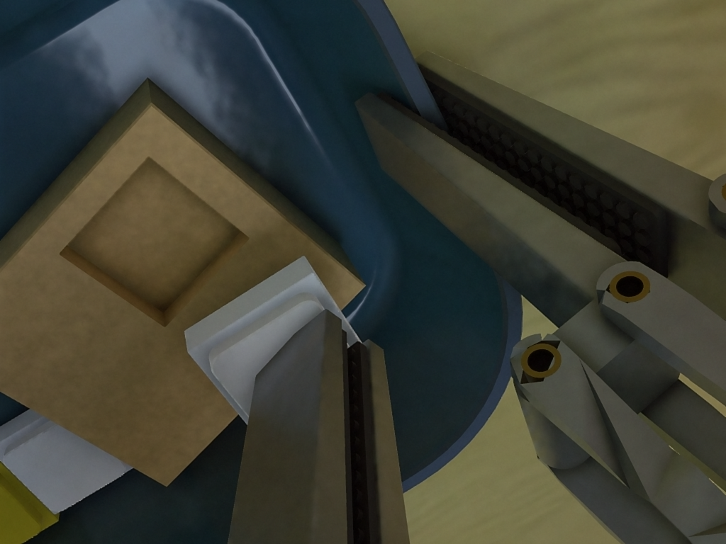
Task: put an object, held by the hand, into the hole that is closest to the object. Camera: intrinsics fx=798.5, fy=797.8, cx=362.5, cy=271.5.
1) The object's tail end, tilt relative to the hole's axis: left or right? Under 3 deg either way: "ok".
ok
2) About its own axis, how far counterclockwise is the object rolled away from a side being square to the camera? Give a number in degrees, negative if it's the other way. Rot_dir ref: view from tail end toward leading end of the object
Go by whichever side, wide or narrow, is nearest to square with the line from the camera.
14
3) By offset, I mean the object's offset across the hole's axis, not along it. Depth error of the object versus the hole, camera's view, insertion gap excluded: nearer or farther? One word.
farther
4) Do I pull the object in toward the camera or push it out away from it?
Pull it in toward the camera, 16.5 mm.
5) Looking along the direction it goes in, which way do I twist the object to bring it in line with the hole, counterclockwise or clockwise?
Twist it 15° counterclockwise.
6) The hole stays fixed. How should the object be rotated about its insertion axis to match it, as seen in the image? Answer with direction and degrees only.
counterclockwise 15 degrees
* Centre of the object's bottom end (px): (280, 342)
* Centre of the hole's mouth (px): (157, 245)
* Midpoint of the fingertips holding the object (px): (320, 366)
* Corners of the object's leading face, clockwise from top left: (183, 330), (303, 254), (368, 352), (258, 423)
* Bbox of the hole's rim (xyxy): [58, 155, 250, 327]
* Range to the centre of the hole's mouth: 20.6 cm
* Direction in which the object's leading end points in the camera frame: [-0.27, -0.40, 0.87]
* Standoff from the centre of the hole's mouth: 0.0324 m
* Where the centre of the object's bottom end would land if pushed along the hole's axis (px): (258, 282)
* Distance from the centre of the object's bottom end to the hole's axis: 0.0282 m
